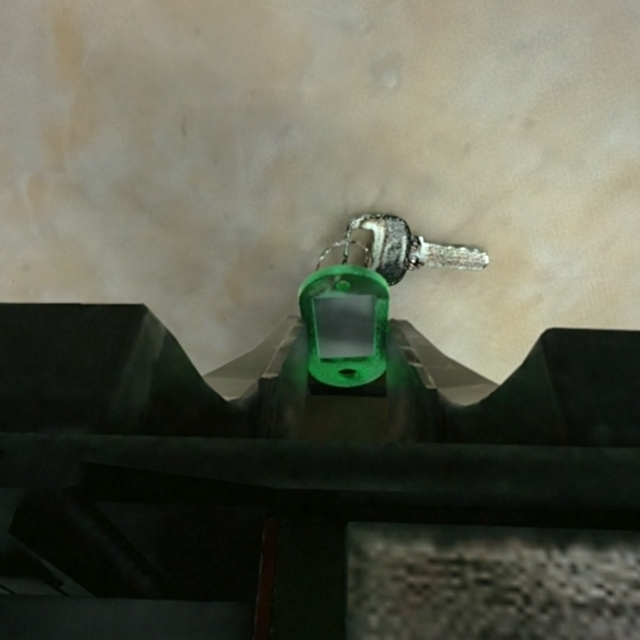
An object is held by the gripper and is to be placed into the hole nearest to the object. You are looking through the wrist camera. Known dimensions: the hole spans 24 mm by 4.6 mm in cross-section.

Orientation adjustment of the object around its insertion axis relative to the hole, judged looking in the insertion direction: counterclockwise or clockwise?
clockwise
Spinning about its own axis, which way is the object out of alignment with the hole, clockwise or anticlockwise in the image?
It's out anticlockwise.
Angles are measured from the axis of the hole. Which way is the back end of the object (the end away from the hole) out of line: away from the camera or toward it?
Toward it
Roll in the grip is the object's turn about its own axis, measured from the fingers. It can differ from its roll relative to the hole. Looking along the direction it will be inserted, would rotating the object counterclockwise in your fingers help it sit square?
No
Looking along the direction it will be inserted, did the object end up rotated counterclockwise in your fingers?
Yes
